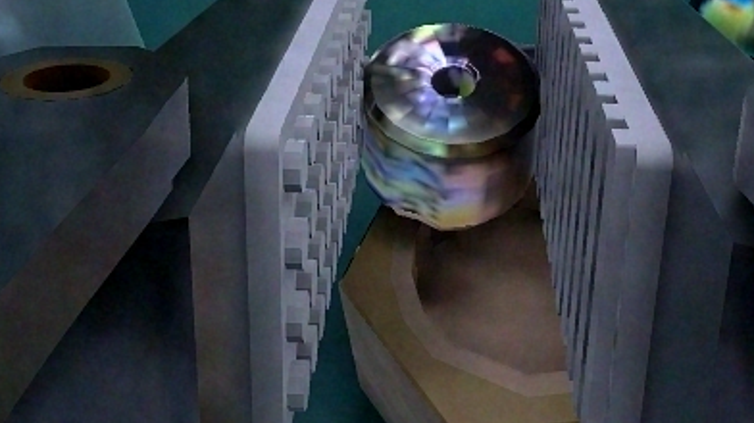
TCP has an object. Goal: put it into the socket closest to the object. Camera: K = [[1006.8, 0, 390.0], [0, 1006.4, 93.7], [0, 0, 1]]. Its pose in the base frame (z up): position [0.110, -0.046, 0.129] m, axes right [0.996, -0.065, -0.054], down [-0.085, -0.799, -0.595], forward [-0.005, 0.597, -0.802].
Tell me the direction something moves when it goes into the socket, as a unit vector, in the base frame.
[0.00, 0.00, -1.00]
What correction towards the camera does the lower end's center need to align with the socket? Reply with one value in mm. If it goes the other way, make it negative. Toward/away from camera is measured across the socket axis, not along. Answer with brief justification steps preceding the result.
Lower end at (444, 183), socket at (528, 261)
Gap along the axis ≈ 0.9 mm
Pushed straight in, it lands at (444, 187)
Its miss has a component of 69.5 px further from the camera
Scale that way ≈ 7.93 px/mm
Offset = 69.5 / 7.93 = 8.8 mm
Answer: +8.8
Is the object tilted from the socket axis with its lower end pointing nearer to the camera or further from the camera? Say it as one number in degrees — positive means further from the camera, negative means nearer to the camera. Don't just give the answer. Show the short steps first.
Lower end at (444, 183)
10 mm back along its center line: (449, 124)
If it were straight, that would be at (443, 133)
The difference has a component of 9.0 px further from the camera
At about 7.82 px/mm, that's 9.0 / 7.82 = 1.2 mm
Its upper end leans asin(1.2 / 10) = 7° that way, so its lower end points nearer to the camera
Answer: -7
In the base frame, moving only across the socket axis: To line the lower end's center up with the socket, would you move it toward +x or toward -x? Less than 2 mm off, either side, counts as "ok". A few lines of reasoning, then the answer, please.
Move to the right ≈ 9.6 mm, along [0.99, -0.16, 0.00]
Move further from the camera ≈ -8.8 mm, along [0.16, 0.99, 0.00]
x: 9.6 × 0.99 + -8.8 × 0.16 = 8.1 mm
Answer: +x
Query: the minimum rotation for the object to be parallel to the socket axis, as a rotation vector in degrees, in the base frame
[6, -4, 0]
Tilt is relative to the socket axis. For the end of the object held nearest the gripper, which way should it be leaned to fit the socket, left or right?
left
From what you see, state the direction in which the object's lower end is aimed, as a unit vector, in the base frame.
[-0.07, -0.10, -0.99]
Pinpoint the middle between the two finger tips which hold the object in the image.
(452, 50)
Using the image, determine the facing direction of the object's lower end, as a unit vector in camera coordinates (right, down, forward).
[-0.01, 0.68, 0.73]
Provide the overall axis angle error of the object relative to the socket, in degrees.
7
